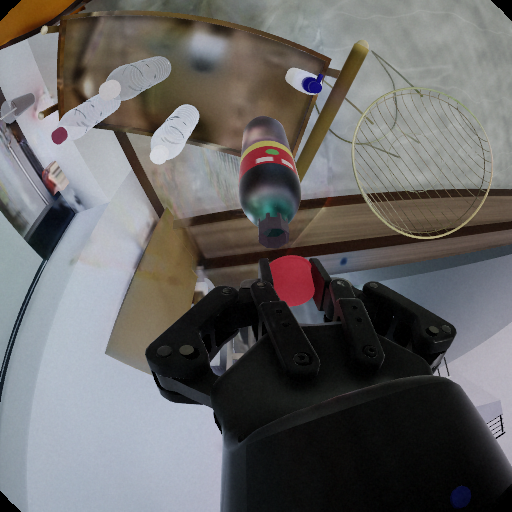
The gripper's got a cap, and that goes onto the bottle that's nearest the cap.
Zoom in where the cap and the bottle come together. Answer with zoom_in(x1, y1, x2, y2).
zoom_in(220, 210, 330, 320)
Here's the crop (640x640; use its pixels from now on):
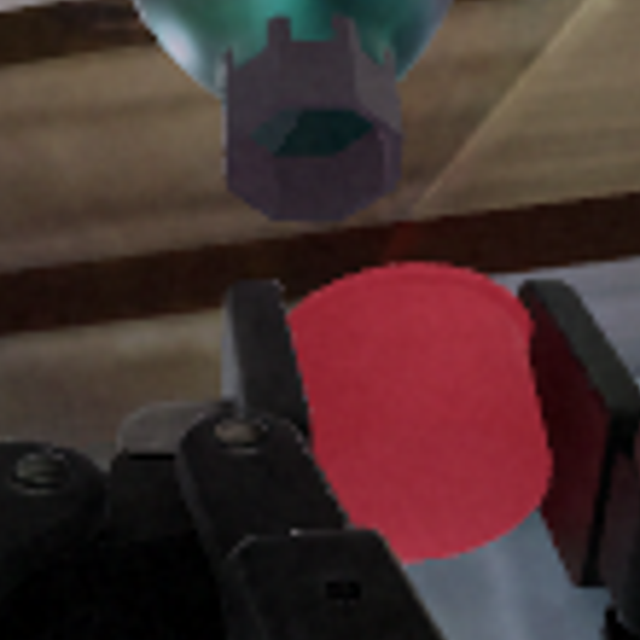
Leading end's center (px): (400, 355)
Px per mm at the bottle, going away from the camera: 5.0
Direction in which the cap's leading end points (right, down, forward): [-0.03, -0.72, 0.69]
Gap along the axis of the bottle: 33.7 mm
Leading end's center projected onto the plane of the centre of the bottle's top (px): (374, 154)
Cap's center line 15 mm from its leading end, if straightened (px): (413, 460)
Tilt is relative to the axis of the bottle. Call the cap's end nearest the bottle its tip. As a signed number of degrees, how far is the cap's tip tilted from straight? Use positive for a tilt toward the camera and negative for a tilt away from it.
-4°
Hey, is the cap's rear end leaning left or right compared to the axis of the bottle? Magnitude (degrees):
1 degree right
